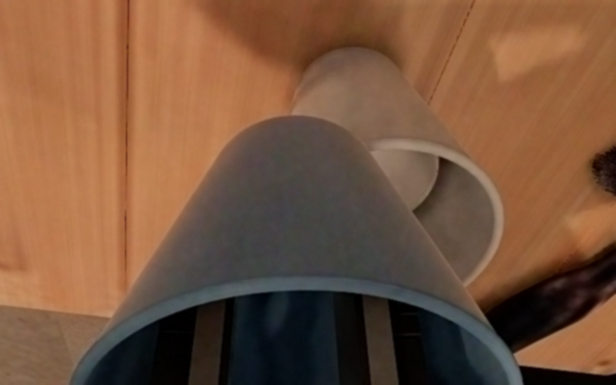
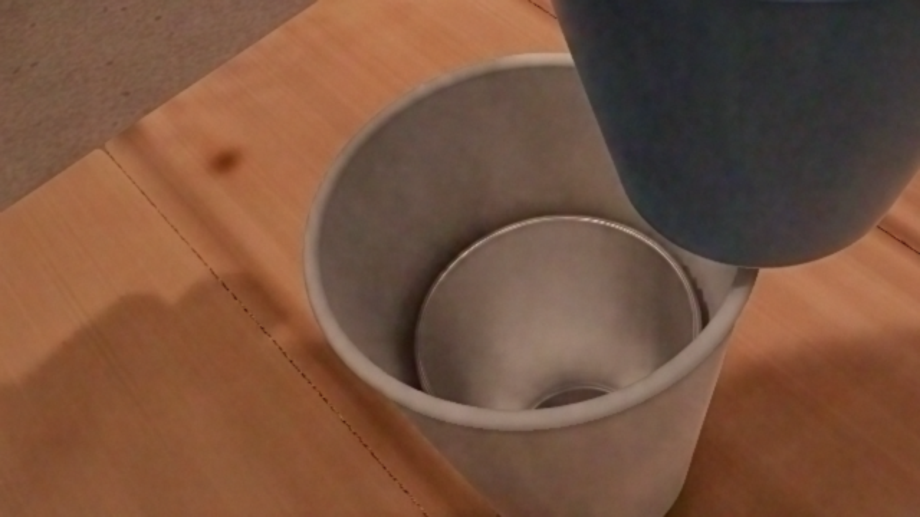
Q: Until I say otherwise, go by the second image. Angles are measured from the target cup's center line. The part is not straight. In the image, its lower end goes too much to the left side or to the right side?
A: left
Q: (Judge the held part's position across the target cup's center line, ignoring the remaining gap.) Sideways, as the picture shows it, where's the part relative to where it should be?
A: Too far right
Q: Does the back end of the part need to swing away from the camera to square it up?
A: Yes
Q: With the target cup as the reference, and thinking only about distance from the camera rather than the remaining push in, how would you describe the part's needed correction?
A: Closer to the camera
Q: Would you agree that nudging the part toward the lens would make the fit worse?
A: No
